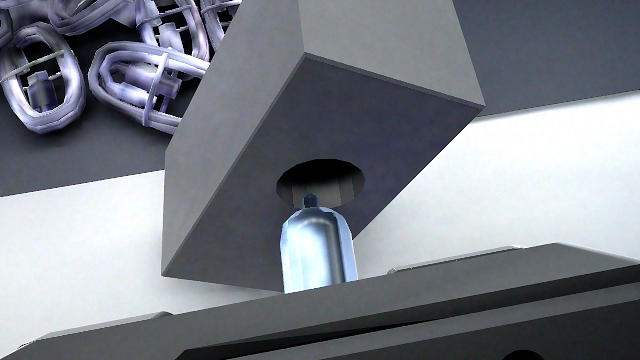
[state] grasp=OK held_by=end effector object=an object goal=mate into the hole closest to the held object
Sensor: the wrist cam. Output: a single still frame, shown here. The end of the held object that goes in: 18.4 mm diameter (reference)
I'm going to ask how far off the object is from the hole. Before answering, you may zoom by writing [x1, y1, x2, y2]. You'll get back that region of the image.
[200, 90, 410, 300]
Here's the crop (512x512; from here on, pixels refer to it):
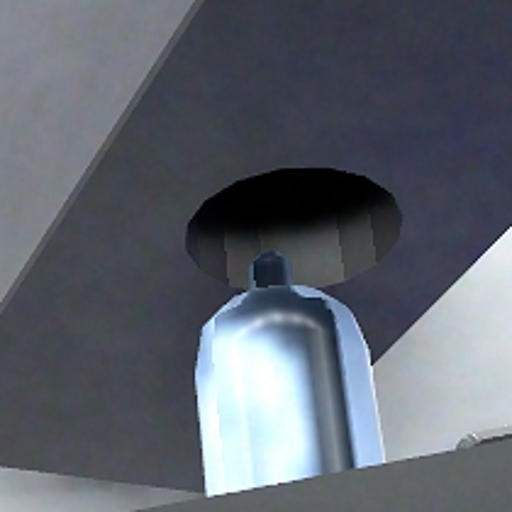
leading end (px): (268, 254)
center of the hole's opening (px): (294, 233)
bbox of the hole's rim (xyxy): [186, 167, 401, 293]
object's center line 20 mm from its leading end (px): (290, 430)
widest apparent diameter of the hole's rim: 216 px
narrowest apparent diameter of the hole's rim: 122 px
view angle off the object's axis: 66.5°
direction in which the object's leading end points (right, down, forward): [-0.12, -0.90, 0.42]
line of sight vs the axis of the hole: 55.5°
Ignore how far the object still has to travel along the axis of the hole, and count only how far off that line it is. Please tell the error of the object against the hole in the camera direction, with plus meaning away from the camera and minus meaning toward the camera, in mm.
-2.2 mm
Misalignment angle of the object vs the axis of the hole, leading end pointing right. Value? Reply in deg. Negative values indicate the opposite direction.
-0.4
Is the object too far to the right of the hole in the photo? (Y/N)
N
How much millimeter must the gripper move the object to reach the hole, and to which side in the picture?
3.1 mm to the right
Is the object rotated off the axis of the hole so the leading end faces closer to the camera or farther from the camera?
closer
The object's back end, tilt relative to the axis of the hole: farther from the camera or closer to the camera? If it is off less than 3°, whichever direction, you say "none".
farther
